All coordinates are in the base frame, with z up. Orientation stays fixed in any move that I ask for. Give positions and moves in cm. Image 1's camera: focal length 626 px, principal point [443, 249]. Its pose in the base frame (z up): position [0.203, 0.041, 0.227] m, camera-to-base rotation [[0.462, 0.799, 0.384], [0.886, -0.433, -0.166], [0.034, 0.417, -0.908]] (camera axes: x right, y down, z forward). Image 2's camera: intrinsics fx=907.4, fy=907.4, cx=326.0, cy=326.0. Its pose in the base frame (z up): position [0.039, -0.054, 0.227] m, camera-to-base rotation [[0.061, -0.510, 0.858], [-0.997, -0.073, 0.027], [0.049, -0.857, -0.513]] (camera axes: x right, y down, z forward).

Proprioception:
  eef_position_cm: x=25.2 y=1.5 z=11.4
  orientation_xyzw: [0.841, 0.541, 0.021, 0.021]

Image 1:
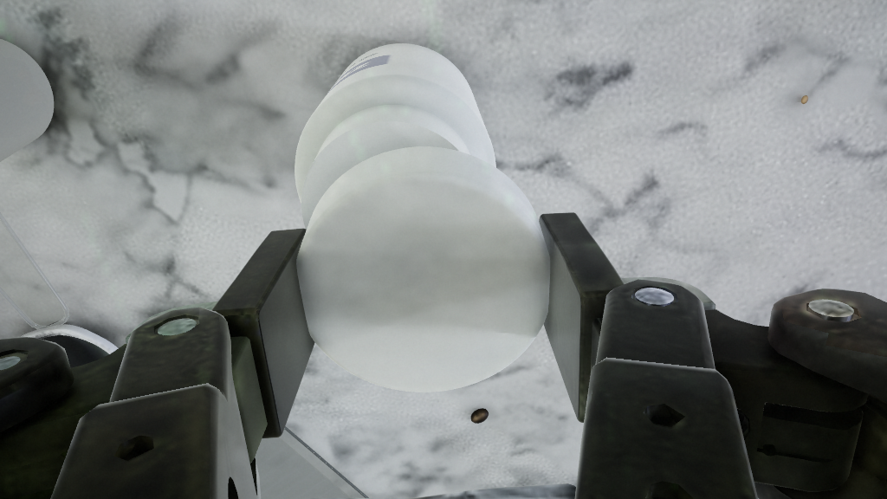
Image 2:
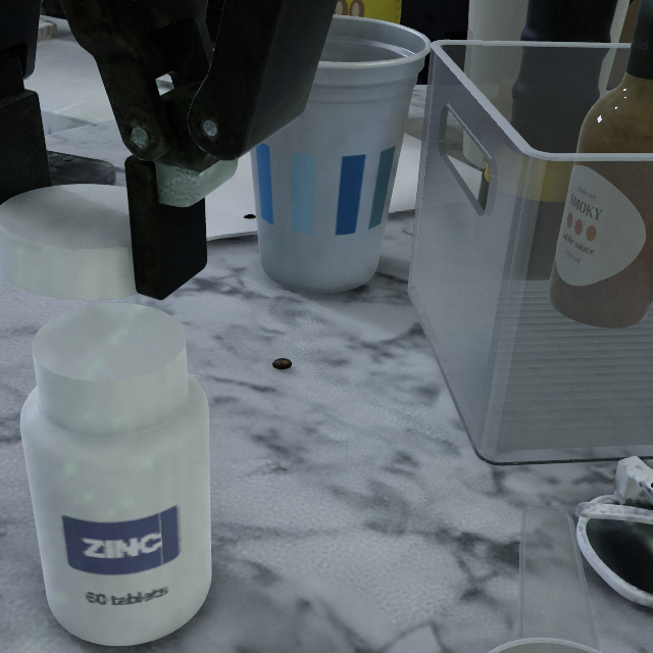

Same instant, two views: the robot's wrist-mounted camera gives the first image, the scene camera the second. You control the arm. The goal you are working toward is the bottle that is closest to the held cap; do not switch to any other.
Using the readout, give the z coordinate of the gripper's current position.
11.4 cm
